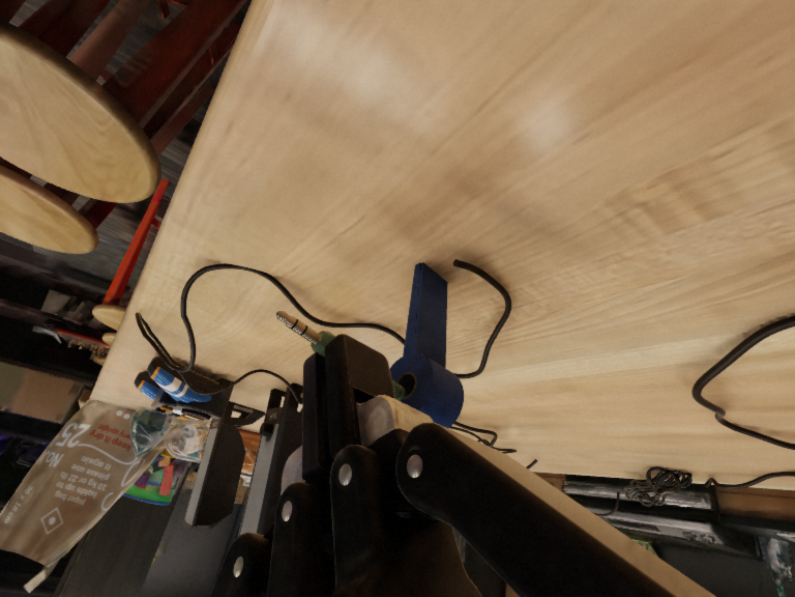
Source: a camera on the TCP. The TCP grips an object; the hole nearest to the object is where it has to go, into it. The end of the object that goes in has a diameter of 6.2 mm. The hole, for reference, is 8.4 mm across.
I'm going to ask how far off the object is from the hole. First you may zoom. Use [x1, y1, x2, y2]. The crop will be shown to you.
[350, 360, 460, 470]
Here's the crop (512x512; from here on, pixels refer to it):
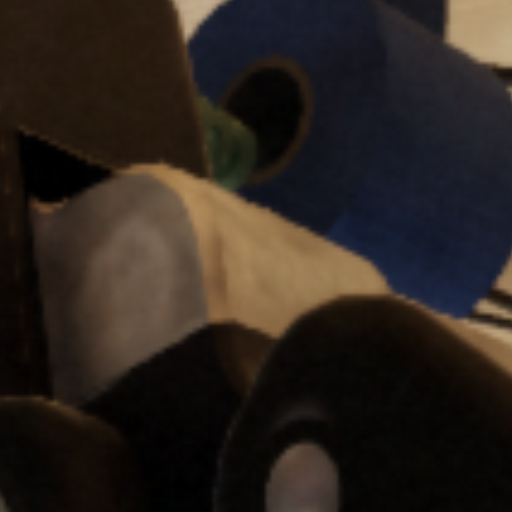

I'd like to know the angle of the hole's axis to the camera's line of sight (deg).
47°

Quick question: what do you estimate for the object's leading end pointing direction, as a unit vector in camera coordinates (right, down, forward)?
[0.69, 0.57, 0.45]

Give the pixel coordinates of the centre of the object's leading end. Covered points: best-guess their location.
(230, 163)

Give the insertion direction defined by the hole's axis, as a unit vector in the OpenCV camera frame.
[0.66, 0.46, 0.59]

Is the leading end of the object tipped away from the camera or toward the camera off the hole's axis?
toward

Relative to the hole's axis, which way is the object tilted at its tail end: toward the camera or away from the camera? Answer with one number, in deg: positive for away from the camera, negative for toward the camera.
8

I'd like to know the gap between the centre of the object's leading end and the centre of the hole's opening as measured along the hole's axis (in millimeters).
2.4 mm

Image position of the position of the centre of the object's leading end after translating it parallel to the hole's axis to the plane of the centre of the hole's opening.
(251, 174)

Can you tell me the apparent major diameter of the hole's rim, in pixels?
112 px

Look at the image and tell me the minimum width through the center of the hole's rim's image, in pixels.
76 px

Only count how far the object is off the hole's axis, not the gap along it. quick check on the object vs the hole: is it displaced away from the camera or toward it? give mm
toward the camera, 1.7 mm

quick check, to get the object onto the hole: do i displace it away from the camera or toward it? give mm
away from the camera, 1.7 mm

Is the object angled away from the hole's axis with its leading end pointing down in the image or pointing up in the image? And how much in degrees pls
down, 6°

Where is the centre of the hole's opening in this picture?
(260, 119)

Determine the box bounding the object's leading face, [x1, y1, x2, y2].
[203, 128, 259, 199]
